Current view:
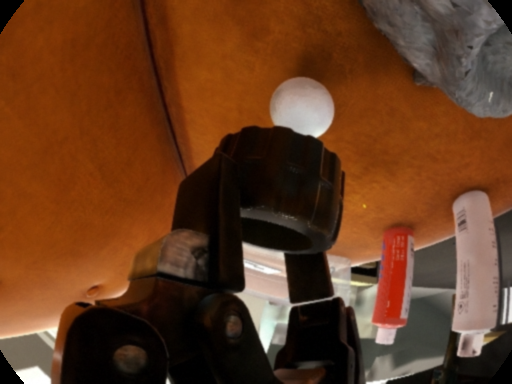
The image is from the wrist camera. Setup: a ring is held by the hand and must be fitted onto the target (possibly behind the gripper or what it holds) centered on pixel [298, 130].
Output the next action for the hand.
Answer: Shift the ring 5.6 mm right and 4.2 mm closer to the camera. Then slide it straight on.

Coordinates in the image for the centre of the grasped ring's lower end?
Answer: [278, 172]

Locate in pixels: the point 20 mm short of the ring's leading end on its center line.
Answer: [269, 210]

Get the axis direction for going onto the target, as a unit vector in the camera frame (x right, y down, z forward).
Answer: [0.24, -0.87, 0.44]

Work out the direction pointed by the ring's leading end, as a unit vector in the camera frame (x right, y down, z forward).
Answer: [0.24, -0.87, 0.44]

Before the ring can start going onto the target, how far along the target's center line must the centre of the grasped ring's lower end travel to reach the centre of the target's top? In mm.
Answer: 25.4 mm

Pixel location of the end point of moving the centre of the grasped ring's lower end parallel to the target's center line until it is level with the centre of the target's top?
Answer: [287, 133]

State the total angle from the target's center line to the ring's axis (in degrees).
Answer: 0
